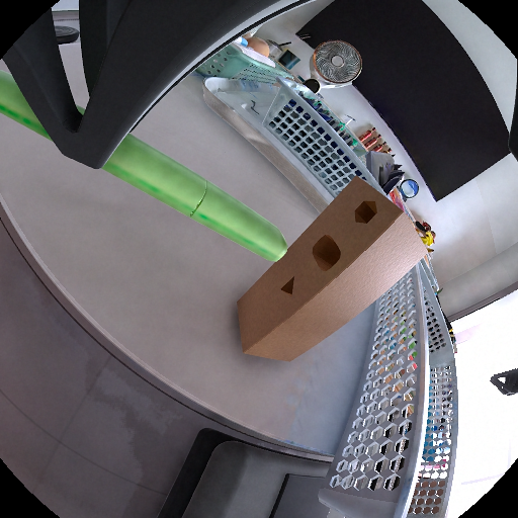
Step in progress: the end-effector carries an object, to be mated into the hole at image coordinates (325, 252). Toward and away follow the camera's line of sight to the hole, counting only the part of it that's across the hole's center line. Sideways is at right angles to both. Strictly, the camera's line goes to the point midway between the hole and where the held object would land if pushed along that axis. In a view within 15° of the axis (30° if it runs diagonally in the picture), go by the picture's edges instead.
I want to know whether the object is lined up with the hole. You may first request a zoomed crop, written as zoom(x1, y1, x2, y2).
zoom(90, 140, 380, 430)
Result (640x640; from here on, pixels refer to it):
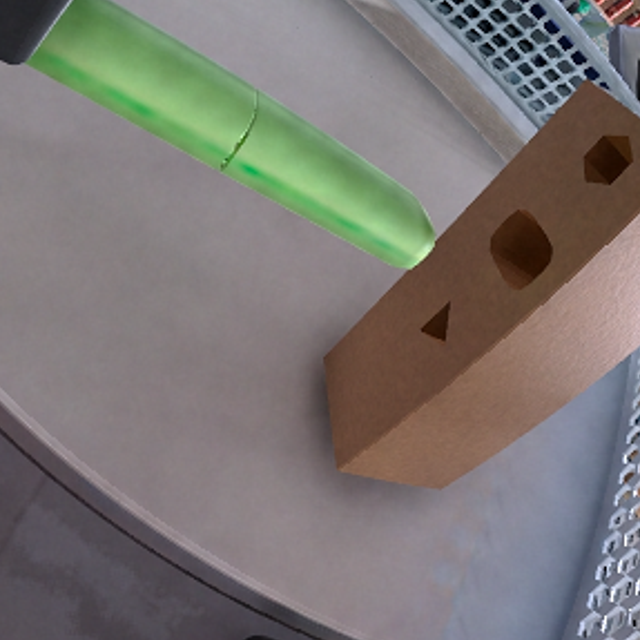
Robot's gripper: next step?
Tilt the object's tail end 2° down in the image and 4° away from the camera, pivoting on its leading end. Shift the object 8.5 mm up in the image and 2.1 mm towards the camera. Then guide it straight in.
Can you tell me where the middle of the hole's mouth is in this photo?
(519, 248)
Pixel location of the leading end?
(416, 237)
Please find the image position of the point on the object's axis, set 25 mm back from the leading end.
(304, 167)
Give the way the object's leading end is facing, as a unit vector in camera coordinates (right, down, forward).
[0.74, 0.41, 0.54]
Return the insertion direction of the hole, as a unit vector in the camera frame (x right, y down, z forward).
[0.78, 0.39, 0.48]
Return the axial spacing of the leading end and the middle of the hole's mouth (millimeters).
20.5
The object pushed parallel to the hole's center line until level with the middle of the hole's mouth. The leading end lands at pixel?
(491, 280)
